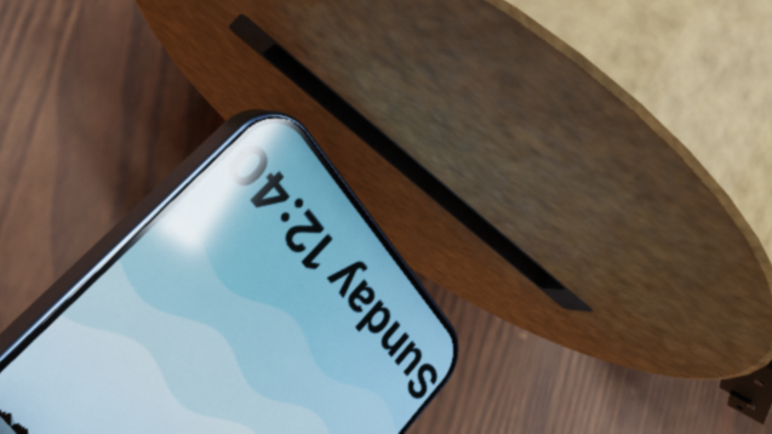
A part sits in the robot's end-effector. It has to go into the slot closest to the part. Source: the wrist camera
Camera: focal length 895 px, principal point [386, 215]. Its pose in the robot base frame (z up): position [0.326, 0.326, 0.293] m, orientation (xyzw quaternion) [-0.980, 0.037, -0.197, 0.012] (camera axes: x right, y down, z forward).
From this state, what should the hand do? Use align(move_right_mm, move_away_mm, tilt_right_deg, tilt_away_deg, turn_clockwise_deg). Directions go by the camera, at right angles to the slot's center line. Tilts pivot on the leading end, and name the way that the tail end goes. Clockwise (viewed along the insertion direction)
align(0.9, -7.7, 8, 4, -17)
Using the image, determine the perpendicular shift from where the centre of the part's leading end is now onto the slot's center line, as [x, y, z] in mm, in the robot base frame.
[-1.1, 0.9, 7.7]
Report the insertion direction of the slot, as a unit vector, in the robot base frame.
[0.66, 0.75, 0.00]
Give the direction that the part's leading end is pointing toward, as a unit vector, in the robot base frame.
[0.76, 0.64, -0.02]
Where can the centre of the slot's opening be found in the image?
[419, 176]
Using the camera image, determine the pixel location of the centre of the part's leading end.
[376, 231]
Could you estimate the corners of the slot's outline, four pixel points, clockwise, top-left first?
[261, 54], [275, 43], [566, 289], [541, 288]
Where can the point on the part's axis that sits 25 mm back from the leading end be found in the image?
[293, 320]
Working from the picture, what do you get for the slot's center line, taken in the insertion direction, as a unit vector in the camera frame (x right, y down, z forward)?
[0.55, -0.80, 0.26]
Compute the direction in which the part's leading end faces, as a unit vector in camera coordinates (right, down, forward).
[0.65, -0.69, 0.32]
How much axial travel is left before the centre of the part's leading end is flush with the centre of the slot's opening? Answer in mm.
12.5 mm
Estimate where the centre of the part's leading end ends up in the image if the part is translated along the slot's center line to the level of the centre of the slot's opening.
[409, 183]
